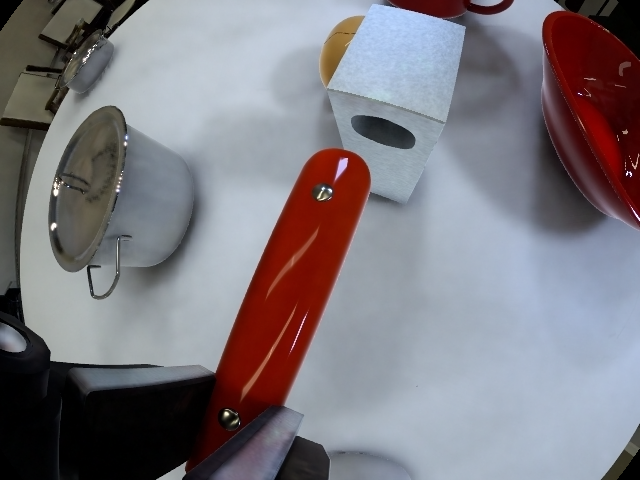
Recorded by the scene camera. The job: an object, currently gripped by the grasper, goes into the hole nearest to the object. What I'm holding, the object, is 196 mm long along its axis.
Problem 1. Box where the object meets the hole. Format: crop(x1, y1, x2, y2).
crop(190, 40, 570, 420)
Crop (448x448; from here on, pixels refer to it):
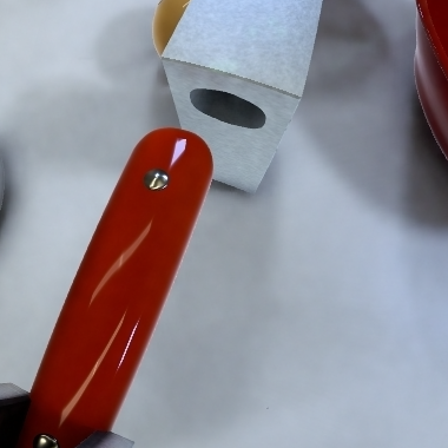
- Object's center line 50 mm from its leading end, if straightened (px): (101, 341)
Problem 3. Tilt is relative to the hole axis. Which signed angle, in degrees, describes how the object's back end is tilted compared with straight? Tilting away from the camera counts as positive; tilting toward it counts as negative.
-19°
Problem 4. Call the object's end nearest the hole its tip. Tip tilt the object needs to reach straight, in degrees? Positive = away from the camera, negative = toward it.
-19°
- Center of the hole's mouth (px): (227, 109)
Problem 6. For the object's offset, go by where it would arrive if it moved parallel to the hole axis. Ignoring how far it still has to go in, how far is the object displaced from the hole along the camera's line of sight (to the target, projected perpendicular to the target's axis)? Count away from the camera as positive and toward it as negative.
-3.1 mm
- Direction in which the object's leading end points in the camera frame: [0.35, -0.87, 0.34]
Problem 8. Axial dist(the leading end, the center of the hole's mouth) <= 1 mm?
No
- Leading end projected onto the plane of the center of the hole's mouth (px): (202, 93)
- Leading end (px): (184, 138)
